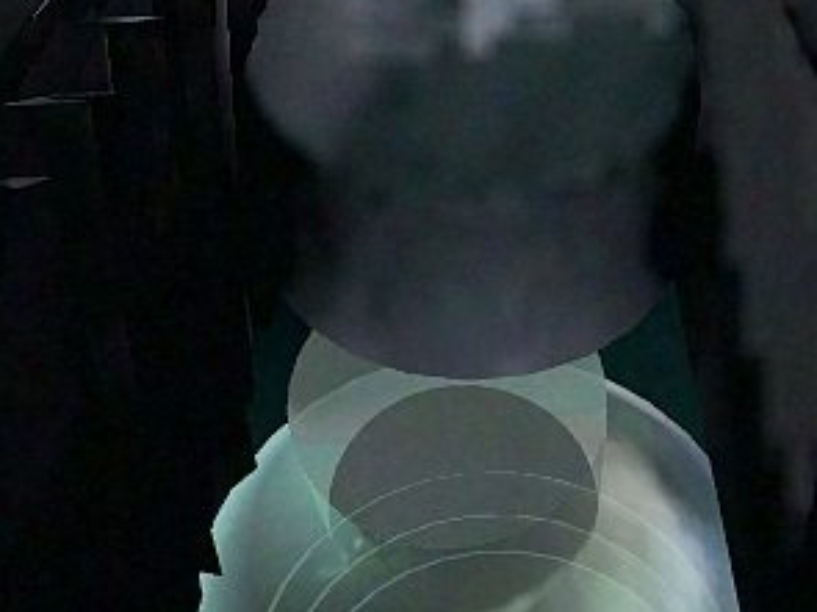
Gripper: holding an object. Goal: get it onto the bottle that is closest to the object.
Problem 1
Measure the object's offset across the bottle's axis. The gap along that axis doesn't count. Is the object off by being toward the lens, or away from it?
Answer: Away from the lens, 3 mm.

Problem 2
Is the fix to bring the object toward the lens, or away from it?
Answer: Toward the lens, 3 mm.

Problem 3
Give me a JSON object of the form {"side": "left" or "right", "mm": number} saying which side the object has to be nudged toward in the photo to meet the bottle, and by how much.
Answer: {"side": "left", "mm": 3}

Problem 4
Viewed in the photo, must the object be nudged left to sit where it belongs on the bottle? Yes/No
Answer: Yes

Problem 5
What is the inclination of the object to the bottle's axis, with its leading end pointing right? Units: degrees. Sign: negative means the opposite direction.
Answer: -3.3

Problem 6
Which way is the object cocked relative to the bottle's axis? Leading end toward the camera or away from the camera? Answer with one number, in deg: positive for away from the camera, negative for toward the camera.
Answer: -12.9

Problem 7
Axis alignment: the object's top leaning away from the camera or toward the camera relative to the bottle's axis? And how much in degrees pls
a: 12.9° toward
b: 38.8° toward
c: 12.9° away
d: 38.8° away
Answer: c

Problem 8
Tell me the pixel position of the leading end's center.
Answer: (472, 227)

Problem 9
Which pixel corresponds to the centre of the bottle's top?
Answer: (446, 398)

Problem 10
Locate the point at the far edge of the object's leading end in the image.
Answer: (453, 95)

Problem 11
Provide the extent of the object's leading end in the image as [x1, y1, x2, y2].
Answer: [263, 95, 682, 392]

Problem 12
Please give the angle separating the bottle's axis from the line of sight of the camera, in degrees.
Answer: 25.3°

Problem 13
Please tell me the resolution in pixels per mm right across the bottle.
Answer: 14.6

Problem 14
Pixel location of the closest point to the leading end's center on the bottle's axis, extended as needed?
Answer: (428, 276)

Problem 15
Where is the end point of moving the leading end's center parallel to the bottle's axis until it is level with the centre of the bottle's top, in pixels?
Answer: (483, 355)
